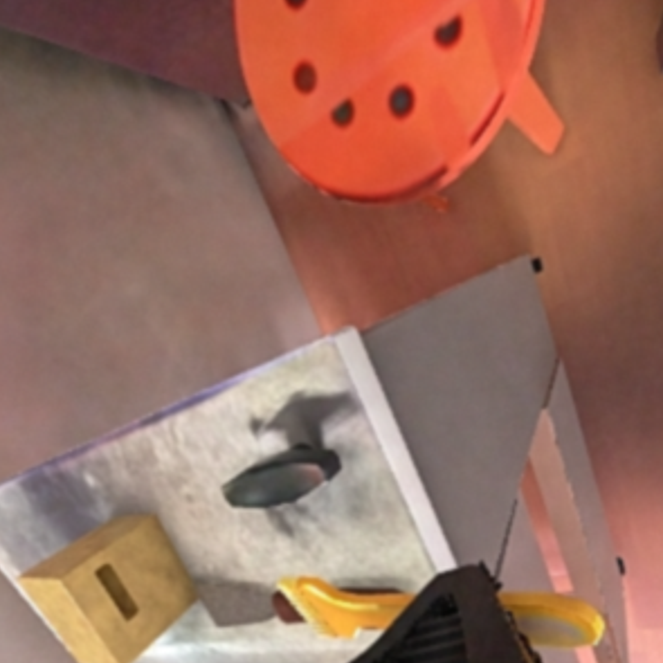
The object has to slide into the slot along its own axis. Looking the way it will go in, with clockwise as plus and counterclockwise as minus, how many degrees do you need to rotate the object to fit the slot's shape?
+6.2°

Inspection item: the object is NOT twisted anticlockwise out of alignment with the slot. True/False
False

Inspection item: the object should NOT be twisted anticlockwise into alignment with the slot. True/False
True

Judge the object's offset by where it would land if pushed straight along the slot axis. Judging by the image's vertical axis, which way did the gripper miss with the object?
Down

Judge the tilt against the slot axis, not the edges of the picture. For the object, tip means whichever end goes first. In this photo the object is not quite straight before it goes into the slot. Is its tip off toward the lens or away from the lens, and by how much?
Away from the lens, 21.2°

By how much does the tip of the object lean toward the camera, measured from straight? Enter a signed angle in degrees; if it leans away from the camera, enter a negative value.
-21.2°

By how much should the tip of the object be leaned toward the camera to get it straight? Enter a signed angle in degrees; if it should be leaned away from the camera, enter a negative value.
21.2°
